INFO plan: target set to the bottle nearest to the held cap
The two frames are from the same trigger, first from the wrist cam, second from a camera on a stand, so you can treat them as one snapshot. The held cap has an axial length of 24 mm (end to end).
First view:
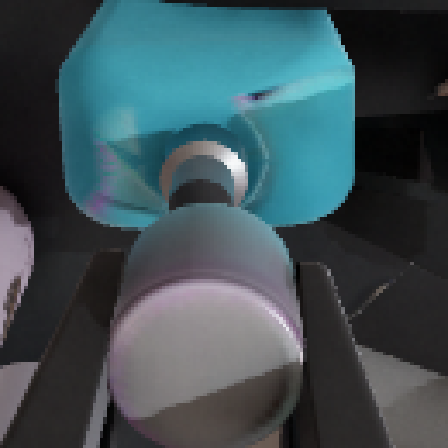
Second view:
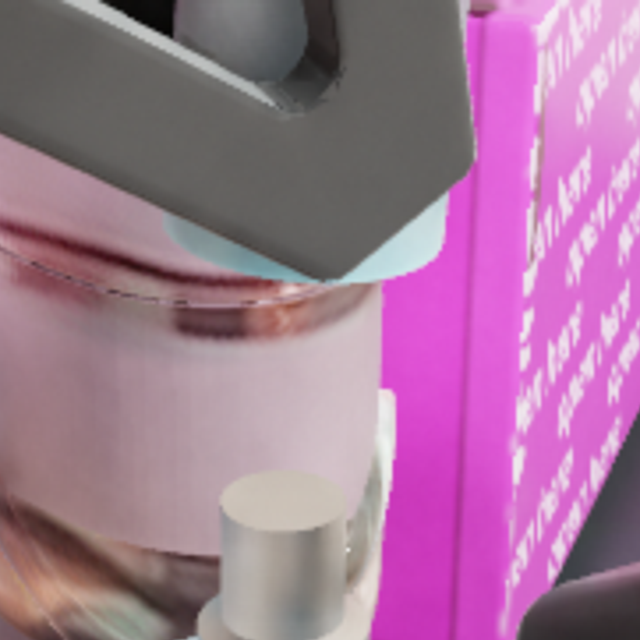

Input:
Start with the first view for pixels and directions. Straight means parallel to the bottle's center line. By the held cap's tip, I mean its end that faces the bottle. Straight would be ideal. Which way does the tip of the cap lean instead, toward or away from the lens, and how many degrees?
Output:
Away from the lens, 5°
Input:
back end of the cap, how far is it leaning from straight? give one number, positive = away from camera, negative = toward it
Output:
-5°
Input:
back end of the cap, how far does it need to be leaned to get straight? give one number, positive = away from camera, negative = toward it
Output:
+5°
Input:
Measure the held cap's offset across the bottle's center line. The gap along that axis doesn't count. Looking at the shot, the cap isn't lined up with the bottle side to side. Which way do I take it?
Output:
Left
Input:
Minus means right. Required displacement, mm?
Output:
1.6 mm
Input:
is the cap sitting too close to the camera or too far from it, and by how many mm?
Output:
too close to the camera, 0.8 mm
